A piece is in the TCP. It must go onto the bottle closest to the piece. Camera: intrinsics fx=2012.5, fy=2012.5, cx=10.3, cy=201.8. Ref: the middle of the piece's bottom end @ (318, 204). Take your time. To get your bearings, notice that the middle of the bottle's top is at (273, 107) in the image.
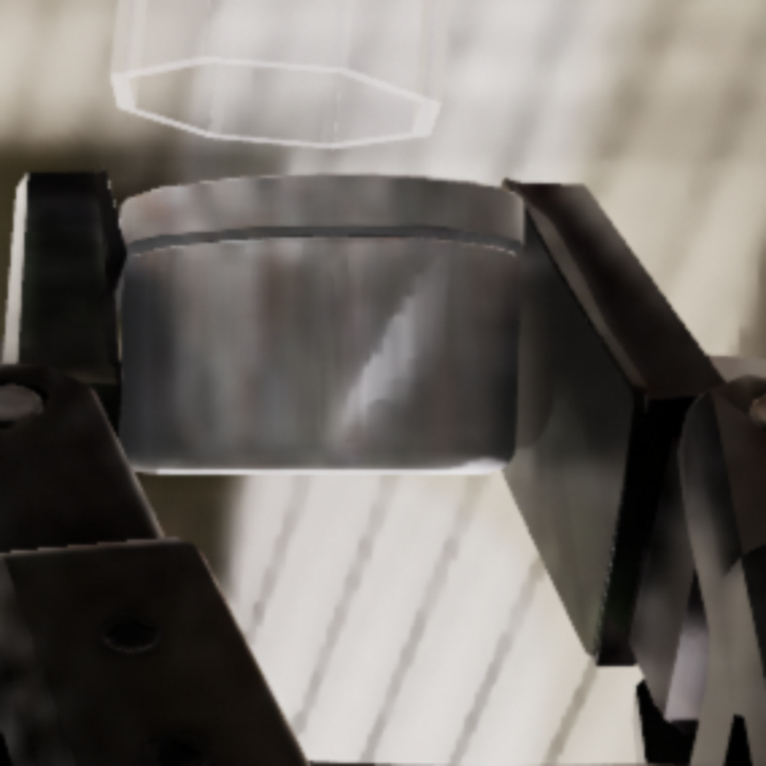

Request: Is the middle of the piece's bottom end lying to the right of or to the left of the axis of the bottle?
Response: right
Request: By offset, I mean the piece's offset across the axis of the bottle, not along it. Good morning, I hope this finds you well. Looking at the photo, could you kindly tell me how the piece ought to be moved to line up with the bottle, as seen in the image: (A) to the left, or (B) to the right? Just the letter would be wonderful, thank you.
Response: A
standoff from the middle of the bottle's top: 7 mm
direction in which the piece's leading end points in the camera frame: [0.00, -0.99, 0.14]
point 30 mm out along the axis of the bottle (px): (233, 495)
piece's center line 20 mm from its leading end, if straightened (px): (293, 461)
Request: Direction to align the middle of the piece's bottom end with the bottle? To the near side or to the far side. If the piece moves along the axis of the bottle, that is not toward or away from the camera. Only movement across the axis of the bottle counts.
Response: near side
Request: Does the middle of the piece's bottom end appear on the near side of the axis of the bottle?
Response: no
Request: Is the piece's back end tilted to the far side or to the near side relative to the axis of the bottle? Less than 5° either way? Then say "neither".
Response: neither
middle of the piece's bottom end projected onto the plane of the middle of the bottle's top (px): (326, 121)
